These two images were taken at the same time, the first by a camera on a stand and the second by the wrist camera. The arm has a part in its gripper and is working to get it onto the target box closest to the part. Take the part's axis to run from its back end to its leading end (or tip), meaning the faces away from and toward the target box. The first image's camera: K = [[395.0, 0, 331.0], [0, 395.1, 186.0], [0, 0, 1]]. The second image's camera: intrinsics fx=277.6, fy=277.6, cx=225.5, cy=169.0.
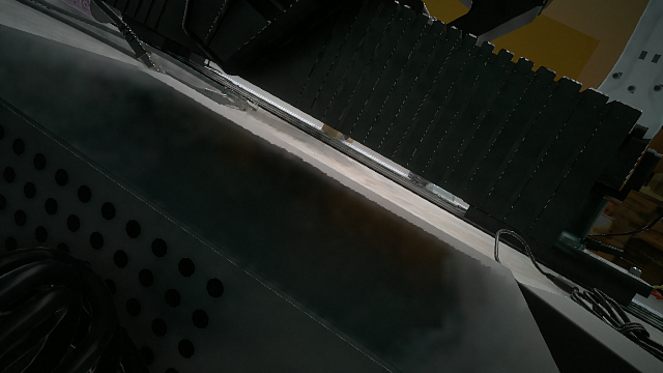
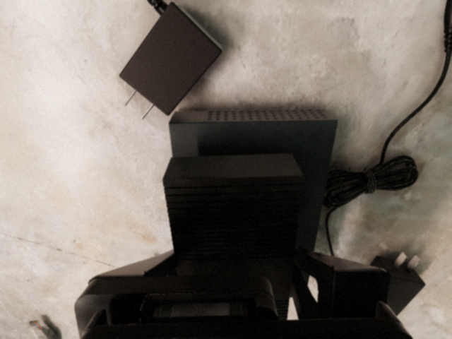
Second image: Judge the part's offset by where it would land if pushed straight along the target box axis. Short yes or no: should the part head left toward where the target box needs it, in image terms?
No
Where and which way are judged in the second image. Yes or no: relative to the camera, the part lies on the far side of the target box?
Yes
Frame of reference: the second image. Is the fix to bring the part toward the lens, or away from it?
Toward the lens, 3.5 mm.
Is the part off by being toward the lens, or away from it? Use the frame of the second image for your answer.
Away from the lens, 3.5 mm.
